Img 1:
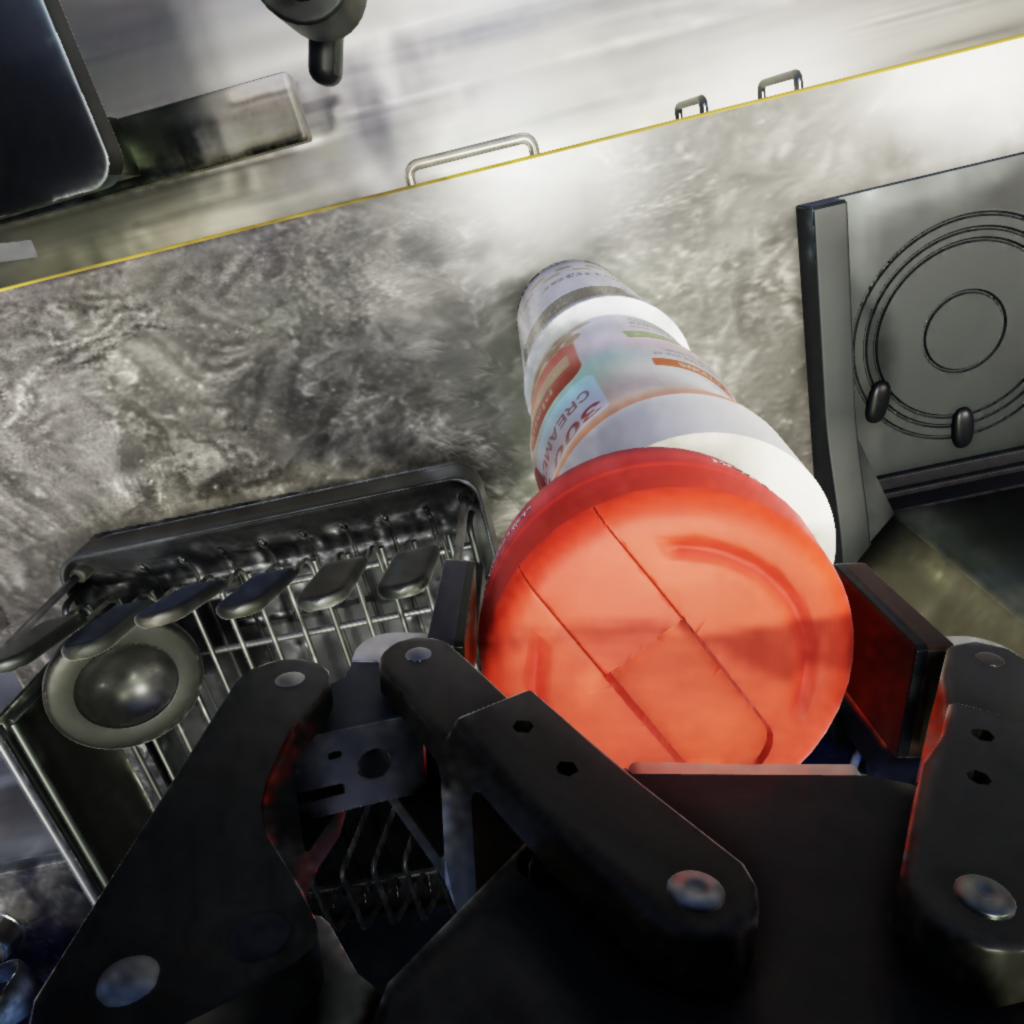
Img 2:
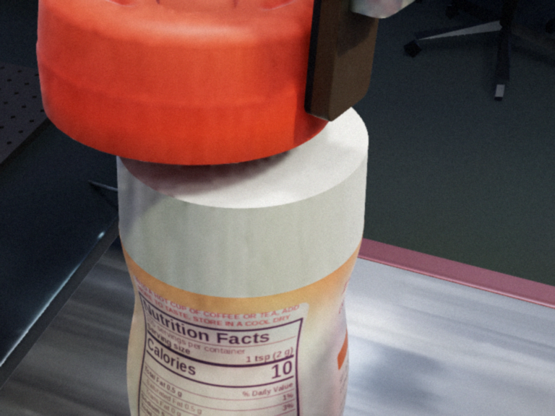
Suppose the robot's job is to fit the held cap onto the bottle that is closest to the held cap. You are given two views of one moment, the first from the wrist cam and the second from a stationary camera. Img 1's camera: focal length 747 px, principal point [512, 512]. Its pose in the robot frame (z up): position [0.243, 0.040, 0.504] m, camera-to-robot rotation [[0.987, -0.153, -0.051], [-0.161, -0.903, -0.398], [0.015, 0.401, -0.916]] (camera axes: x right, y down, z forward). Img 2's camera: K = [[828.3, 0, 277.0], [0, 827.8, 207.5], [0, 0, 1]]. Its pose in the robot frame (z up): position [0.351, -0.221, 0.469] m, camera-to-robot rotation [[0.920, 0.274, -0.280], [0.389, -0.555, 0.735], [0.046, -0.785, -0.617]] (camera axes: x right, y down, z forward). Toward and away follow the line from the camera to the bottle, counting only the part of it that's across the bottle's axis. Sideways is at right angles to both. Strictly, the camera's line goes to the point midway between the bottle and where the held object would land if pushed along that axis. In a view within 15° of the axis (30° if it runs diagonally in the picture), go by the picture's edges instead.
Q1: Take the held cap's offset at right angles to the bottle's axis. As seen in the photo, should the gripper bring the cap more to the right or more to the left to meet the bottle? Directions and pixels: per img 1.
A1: It should bring it more to the right.

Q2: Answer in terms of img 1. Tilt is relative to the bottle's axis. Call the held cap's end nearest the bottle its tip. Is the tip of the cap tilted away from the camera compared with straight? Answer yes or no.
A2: yes
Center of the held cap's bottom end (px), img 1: [643, 607]
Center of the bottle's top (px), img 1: [695, 569]
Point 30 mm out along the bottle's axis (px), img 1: [731, 640]
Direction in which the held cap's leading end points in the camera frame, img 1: [0.00, -0.31, 0.95]
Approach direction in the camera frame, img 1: [-0.01, -0.40, 0.92]
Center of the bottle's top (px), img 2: [243, 132]
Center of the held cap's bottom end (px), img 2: [191, 98]
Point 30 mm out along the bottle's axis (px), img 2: [245, 29]
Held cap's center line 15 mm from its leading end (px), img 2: [192, 45]
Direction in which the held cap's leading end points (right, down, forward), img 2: [-0.08, 0.84, 0.54]
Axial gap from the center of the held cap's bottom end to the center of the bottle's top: 8.1 mm
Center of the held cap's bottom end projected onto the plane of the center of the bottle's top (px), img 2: [191, 124]
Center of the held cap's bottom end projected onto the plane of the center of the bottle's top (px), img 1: [637, 589]
